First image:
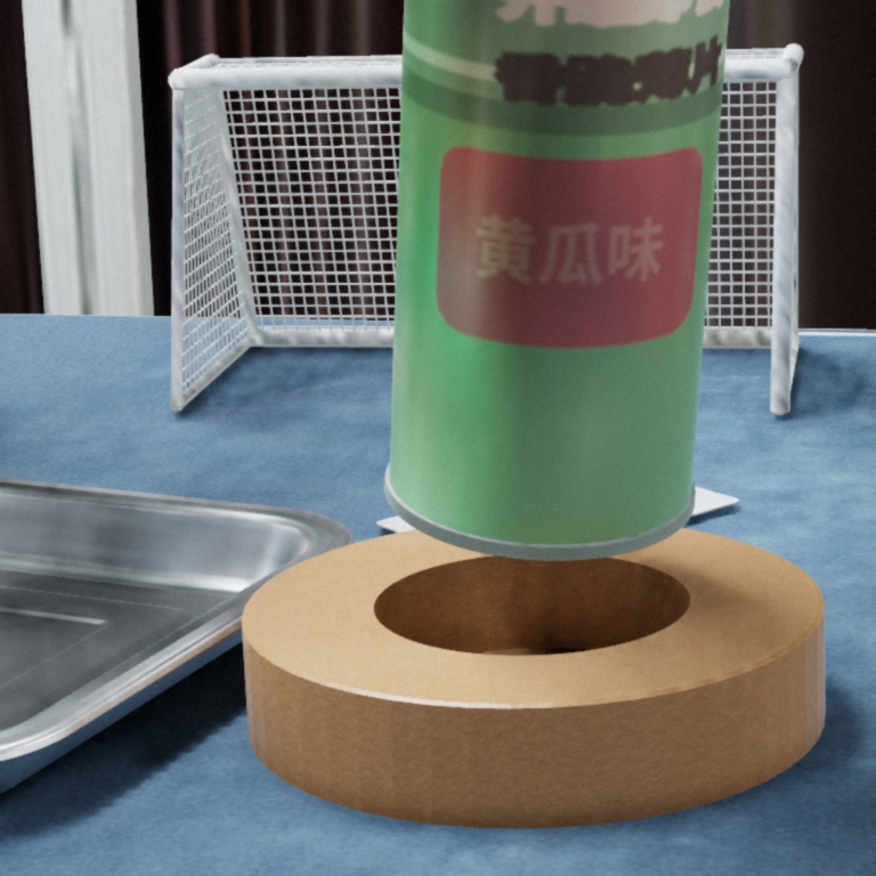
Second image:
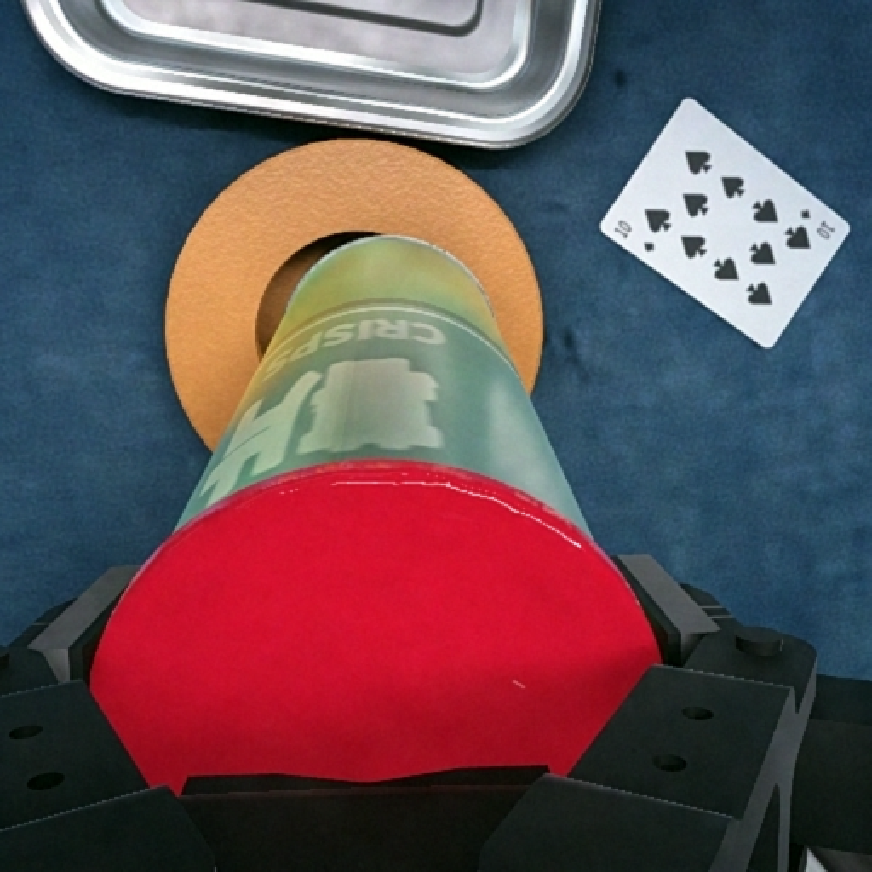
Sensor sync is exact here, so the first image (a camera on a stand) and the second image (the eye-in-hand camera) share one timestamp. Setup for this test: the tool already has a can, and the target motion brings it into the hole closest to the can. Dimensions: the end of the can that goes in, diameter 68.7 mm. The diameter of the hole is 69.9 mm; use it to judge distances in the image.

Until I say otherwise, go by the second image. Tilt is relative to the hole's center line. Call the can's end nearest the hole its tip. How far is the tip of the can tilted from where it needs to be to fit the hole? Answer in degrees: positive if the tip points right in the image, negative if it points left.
+6°

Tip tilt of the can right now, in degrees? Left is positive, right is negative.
-6°

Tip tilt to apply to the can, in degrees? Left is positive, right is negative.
+6°

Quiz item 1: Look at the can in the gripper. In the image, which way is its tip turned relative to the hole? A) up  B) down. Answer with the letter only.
A

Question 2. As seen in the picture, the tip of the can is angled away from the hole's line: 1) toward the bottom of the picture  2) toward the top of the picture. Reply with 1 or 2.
2

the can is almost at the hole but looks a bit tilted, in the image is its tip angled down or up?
its tip is angled up.

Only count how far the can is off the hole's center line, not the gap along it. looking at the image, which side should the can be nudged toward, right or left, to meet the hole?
left

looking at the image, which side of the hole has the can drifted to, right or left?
right
